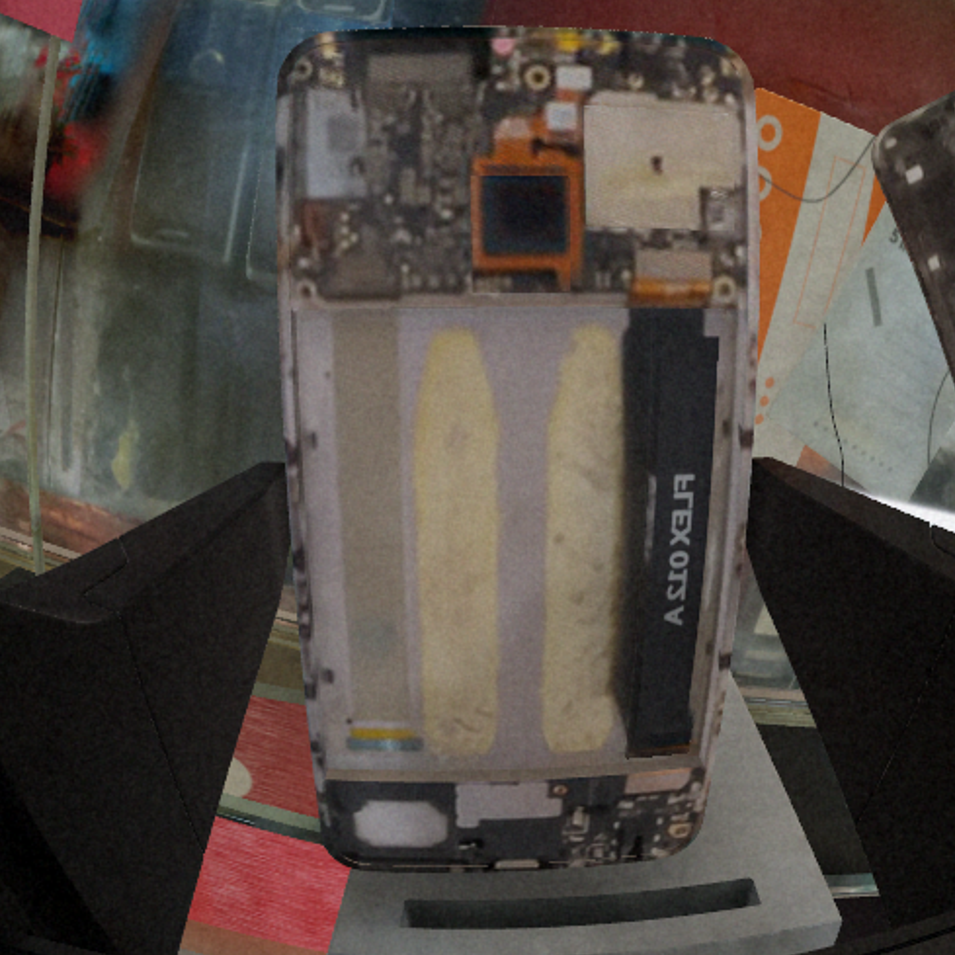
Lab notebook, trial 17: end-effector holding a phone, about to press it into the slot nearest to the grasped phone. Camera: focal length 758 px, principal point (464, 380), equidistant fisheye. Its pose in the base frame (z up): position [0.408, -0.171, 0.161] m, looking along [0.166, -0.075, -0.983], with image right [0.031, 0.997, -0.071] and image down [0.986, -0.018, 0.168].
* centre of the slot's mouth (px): (581, 910)
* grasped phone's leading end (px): (512, 861)
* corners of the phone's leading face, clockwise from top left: (348, 850), (670, 838), (677, 858), (344, 871)
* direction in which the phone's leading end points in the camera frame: [0.01, 0.99, 0.13]
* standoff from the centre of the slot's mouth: 15.6 mm
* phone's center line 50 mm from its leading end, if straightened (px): (496, 634)
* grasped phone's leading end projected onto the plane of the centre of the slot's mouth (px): (515, 912)
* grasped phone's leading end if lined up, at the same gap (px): (581, 859)

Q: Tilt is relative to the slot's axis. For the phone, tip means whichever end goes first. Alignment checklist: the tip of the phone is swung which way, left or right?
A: left

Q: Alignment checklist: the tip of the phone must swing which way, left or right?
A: right

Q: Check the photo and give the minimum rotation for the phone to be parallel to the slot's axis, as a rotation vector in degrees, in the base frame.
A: [0, 2, 4]

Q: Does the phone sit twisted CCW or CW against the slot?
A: It sits twisted 4° CCW.

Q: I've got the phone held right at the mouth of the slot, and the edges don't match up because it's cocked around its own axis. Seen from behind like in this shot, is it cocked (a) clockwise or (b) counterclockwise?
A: b

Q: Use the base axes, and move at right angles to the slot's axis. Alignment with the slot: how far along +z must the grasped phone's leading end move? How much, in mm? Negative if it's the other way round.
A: 0.2

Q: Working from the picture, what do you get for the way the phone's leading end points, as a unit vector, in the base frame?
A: [1.00, -0.02, 0.03]

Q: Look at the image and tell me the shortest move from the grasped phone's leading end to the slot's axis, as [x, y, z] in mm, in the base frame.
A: [-0.6, 12.7, 0.2]

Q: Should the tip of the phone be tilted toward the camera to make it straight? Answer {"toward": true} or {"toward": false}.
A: {"toward": false}

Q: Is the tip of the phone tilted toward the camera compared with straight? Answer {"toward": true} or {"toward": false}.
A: {"toward": true}
